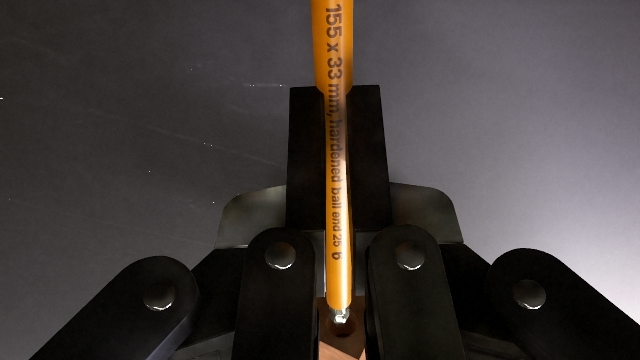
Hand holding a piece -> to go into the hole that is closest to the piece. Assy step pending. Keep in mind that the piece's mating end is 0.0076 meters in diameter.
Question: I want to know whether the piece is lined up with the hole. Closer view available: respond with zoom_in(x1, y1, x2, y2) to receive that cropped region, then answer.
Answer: zoom_in(280, 240, 400, 360)
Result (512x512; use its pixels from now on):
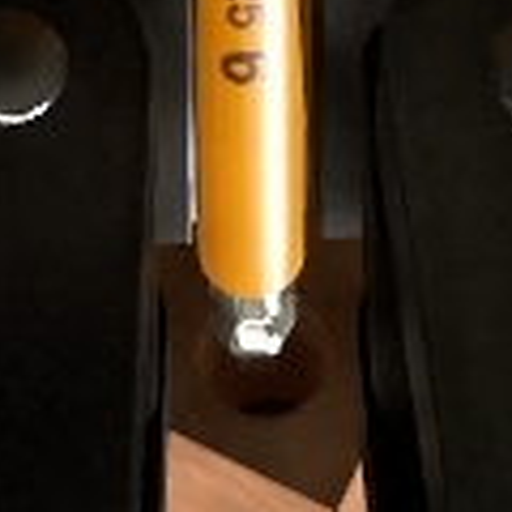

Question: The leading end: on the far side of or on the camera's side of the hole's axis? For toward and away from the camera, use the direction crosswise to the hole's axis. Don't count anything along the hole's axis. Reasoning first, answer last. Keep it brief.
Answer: Leading end at (253, 328), hole at (263, 351)
Gap along the axis ≈ 10.4 mm
Pushed straight in, it lands at (255, 374)
Its miss has a component of 22.1 px towards the camera
Scale that way ≈ 12.32 px/mm
Offset = 22.1 / 12.32 = 1.8 mm
So: Camera's side

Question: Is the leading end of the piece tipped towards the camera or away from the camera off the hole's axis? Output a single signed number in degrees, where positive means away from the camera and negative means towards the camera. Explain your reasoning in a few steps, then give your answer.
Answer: If it were straight, the piece would be seen about 20° from end-on
It's seen about 27° from end-on
Its rear end leans 27 - 20 = 7° away from the camera, so its leading end points towards the camera
So: -7
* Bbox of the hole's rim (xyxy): [197, 288, 330, 416]
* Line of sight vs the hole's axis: 19°
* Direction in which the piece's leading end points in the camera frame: [0.03, 0.63, 0.78]
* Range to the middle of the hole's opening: 22.7 cm
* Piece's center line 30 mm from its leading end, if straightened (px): (244, 170)
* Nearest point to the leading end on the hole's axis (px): (261, 305)
